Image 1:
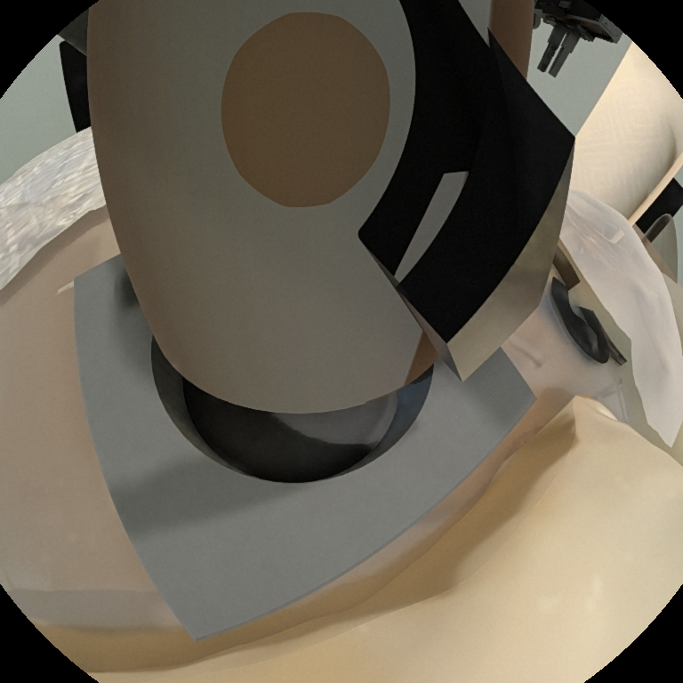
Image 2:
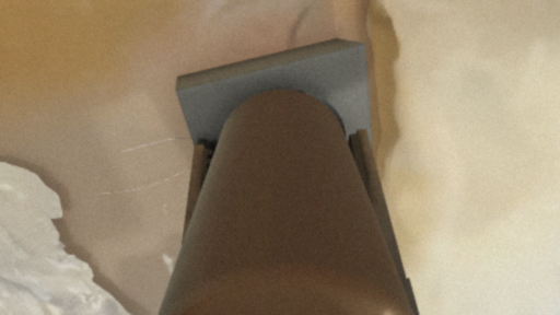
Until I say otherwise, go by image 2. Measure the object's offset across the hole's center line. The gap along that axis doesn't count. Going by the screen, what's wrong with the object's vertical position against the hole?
It's high
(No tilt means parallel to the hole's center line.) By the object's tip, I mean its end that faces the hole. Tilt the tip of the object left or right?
Left
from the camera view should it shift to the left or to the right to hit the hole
to the right
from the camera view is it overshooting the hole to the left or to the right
to the left
